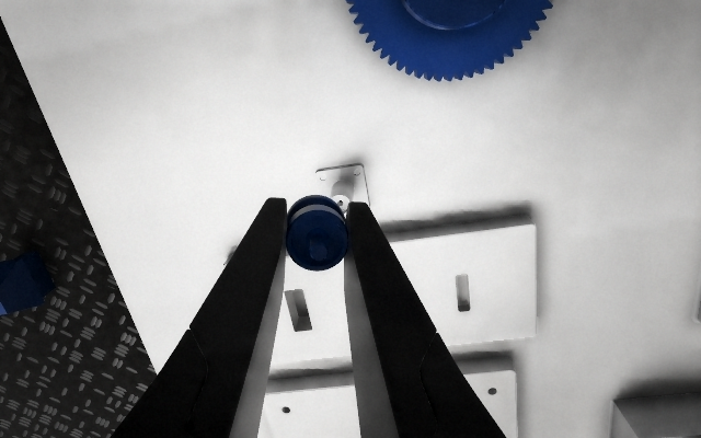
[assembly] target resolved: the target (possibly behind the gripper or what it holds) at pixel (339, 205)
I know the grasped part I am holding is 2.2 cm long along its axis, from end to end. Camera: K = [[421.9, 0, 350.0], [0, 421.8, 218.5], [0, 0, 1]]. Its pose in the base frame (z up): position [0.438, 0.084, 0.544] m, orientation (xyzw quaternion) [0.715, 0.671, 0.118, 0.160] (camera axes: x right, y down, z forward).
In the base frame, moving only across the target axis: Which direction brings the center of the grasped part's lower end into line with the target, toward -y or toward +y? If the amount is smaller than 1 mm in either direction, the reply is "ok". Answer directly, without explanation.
+y
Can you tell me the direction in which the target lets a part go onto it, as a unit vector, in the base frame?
[0.00, 0.00, -1.00]
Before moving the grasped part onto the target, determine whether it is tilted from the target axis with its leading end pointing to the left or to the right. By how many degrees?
7 degrees left
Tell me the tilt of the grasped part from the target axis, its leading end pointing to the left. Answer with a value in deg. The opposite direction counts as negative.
+7
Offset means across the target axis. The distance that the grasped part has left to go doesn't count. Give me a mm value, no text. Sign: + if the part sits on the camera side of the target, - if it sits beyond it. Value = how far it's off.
8.0
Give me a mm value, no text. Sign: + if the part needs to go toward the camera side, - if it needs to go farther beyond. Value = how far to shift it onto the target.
-8.0
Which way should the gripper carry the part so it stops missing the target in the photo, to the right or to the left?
It should carry it to the right.
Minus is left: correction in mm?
5.5 mm
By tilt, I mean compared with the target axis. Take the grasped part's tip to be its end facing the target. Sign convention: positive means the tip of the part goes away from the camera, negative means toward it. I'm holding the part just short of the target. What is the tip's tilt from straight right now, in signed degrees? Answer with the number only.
11
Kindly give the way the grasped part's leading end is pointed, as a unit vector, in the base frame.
[0.14, -0.17, -0.97]
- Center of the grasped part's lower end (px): (315, 223)
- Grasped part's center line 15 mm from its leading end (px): (317, 241)
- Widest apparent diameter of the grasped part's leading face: 60 px
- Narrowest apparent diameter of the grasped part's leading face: 58 px
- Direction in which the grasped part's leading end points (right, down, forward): [-0.11, -0.24, 0.96]
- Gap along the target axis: 36.1 mm
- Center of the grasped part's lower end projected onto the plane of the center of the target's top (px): (329, 179)
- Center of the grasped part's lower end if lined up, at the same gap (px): (329, 256)
